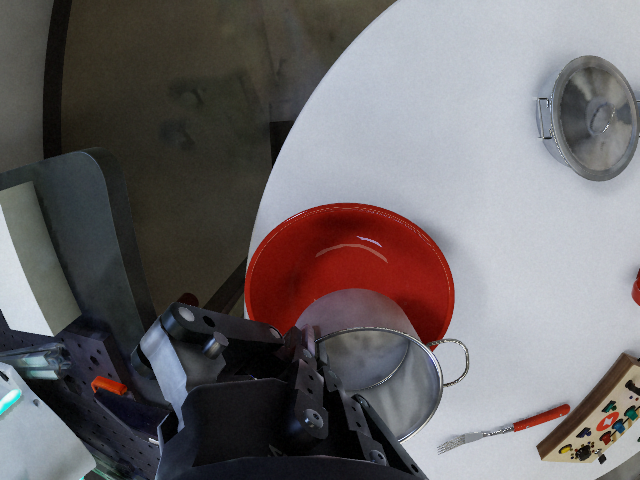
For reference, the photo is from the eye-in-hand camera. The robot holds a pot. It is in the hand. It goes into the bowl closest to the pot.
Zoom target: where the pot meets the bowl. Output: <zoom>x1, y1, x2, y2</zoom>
<zoom>110, 130, 460, 480</zoom>
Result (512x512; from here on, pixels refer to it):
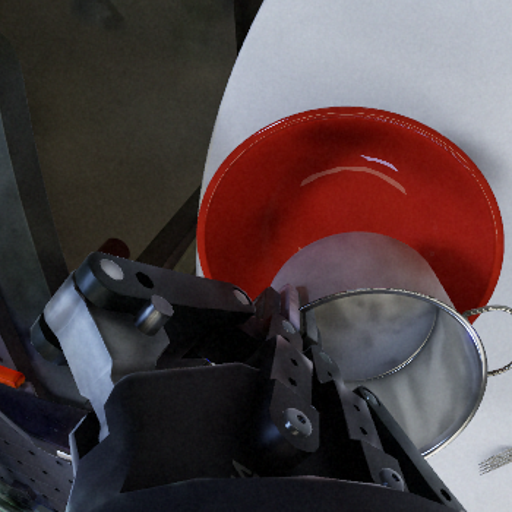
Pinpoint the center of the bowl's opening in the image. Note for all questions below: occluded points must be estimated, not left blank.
(347, 262)
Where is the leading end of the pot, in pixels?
(354, 313)
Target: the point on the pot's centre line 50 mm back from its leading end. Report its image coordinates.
(364, 370)
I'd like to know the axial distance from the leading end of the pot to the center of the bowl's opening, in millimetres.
15 mm
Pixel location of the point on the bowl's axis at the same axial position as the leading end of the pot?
(345, 278)
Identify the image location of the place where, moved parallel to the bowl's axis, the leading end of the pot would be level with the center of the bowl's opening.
(355, 296)
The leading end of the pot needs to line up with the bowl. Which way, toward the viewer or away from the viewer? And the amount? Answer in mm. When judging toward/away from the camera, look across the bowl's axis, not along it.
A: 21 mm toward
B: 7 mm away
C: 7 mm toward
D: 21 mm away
A
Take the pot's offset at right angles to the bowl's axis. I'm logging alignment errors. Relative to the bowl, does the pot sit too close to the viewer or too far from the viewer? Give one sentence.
It sits too far from the viewer.
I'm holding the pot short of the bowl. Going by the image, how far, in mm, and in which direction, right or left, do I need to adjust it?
6 mm, left
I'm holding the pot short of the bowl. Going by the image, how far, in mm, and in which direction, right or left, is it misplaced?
6 mm, right
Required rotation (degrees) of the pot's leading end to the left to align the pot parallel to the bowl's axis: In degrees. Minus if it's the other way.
-7
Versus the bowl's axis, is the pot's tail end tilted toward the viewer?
yes
